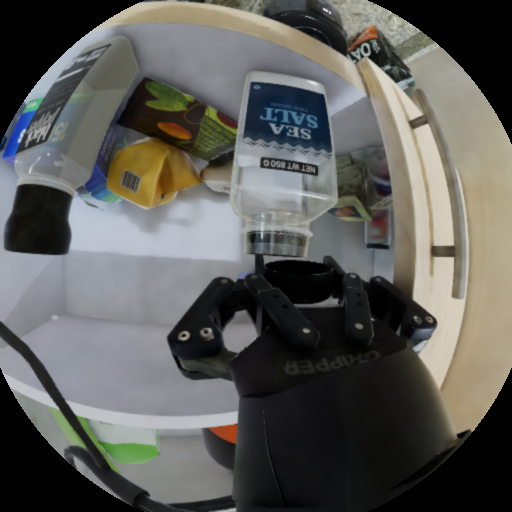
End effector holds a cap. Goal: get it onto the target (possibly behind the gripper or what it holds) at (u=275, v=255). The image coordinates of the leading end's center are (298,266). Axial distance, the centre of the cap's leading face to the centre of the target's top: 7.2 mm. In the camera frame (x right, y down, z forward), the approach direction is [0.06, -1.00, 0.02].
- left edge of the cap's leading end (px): (263,264)
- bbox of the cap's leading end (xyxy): [263, 259, 333, 275]
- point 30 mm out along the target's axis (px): (272,293)
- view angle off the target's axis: 89°
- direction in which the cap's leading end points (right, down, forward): [0.01, -0.99, -0.16]
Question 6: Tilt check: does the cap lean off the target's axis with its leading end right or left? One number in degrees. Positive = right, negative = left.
-1
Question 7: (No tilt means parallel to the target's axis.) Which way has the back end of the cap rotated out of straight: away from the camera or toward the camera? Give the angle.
Away from the camera, 10°
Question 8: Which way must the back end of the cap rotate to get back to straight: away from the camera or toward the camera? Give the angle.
Toward the camera, 10°
